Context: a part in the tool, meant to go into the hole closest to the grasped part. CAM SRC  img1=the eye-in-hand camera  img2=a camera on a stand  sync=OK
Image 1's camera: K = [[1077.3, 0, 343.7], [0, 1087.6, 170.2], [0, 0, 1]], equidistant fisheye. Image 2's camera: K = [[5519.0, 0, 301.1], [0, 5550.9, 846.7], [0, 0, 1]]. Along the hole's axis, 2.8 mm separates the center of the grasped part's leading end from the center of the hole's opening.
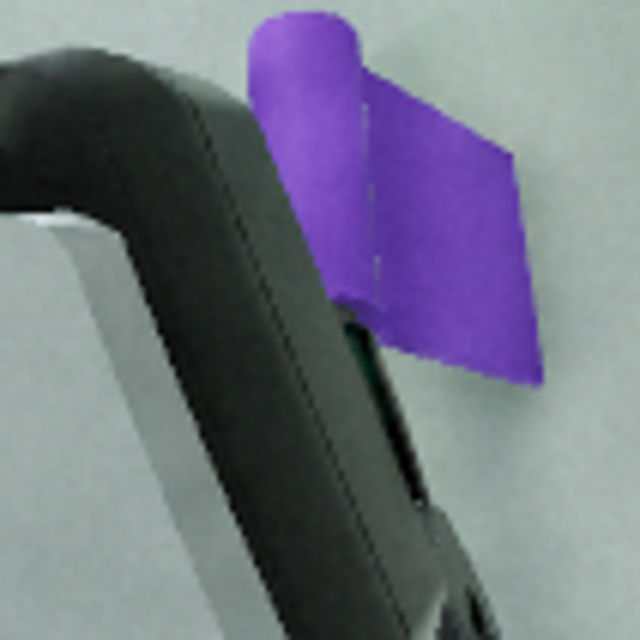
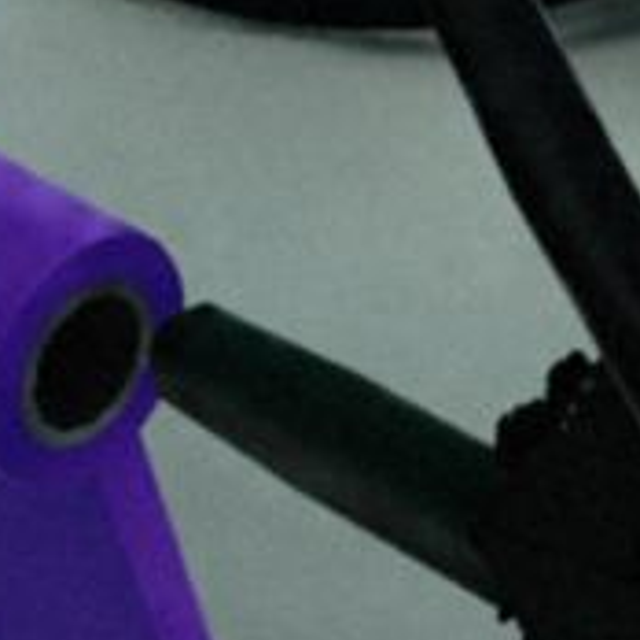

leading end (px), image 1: [344, 326]
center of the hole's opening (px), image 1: [317, 318]
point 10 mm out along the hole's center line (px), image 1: [320, 376]
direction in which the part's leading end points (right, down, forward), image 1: [-0.28, -0.88, 0.39]
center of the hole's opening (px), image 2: [87, 363]
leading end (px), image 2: [163, 338]
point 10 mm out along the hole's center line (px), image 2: [181, 416]
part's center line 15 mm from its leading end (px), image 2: [326, 429]
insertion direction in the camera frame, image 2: [-0.72, -0.44, 0.53]
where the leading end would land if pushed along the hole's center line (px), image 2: [137, 323]
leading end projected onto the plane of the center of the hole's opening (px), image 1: [343, 309]
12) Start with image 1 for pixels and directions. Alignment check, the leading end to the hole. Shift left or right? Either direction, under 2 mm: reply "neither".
left
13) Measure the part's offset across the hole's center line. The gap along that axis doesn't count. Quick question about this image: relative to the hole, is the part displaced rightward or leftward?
It's displaced rightward.
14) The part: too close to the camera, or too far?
Too close
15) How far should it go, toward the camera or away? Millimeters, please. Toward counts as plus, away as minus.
-3.1 mm
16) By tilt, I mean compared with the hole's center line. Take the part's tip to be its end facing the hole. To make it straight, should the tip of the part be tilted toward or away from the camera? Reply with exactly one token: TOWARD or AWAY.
AWAY
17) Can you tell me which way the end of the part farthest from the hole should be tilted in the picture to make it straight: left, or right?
Left
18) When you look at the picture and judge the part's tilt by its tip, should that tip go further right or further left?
The tip should go further right.
